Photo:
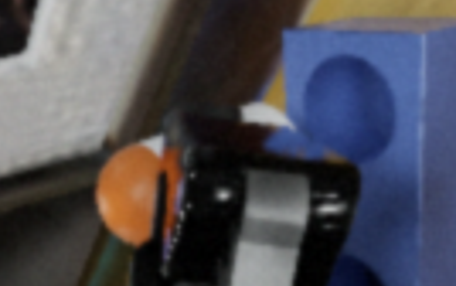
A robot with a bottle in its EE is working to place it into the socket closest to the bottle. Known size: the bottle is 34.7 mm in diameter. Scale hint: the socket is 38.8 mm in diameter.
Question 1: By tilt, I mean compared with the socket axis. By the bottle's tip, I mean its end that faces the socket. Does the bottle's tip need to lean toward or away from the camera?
It needs to lean away from the camera.
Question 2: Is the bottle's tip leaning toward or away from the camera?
It's leaning toward the camera.
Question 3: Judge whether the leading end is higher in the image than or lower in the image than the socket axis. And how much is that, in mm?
lower, 7 mm
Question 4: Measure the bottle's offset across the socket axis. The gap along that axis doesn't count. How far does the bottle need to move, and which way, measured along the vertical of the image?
7 mm toward the top
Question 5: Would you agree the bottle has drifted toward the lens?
No
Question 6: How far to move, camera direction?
4 mm toward the camera.
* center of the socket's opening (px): [347, 110]
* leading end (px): [267, 156]
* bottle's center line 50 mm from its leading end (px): [136, 198]
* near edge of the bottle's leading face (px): [304, 145]
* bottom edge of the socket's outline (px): [363, 164]
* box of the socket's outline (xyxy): [303, 54, 396, 165]
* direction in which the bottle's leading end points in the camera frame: [0.80, -0.24, 0.55]
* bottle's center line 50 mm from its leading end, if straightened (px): [142, 196]
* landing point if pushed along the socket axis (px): [342, 132]
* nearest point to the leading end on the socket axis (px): [270, 133]
